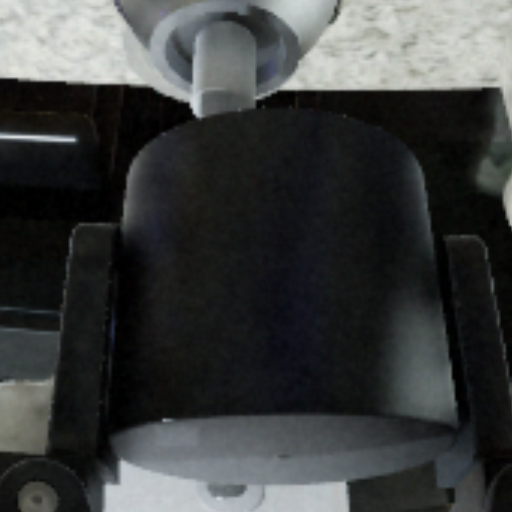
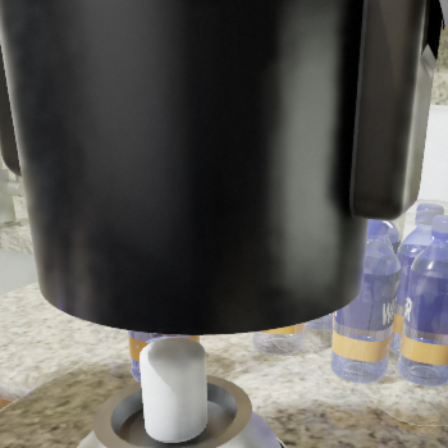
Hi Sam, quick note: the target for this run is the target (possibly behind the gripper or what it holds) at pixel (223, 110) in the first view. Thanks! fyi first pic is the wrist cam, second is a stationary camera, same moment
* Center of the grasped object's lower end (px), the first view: (275, 194)
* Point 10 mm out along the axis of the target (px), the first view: (221, 155)
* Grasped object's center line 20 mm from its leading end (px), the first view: (278, 298)
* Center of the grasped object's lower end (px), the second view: (213, 272)
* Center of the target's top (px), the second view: (173, 348)
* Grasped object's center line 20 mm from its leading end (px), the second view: (211, 151)
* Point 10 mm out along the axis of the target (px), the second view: (170, 299)
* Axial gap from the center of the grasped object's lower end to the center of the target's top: 17.0 mm
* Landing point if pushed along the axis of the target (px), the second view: (215, 360)
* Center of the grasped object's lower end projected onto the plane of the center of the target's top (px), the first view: (273, 116)

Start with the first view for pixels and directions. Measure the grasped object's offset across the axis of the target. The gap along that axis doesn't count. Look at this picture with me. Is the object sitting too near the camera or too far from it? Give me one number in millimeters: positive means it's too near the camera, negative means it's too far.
-1.7 mm

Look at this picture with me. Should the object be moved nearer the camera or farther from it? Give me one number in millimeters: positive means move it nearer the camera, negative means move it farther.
+1.7 mm

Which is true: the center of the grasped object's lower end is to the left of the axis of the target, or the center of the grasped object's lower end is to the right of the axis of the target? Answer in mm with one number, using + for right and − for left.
9.4

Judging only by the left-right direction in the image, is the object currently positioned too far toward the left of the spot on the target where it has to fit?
No

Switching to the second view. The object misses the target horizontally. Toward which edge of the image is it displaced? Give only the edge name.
right
